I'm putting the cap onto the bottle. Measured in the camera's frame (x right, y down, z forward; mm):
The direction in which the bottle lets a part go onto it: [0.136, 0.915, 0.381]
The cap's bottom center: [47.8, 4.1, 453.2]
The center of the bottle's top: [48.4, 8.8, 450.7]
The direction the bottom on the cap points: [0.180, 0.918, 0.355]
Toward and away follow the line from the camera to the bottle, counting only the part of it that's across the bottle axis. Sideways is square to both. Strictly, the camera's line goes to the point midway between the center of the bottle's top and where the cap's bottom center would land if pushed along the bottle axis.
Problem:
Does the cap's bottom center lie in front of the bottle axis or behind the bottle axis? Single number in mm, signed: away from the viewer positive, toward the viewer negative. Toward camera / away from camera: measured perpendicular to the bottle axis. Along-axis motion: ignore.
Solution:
4.1
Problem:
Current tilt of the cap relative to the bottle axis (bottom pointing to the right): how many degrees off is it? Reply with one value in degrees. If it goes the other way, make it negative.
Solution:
3
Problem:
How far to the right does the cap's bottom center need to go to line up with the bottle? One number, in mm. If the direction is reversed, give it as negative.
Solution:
0.4
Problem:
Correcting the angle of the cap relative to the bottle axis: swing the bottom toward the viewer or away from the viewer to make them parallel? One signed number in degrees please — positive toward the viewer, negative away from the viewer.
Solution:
-1
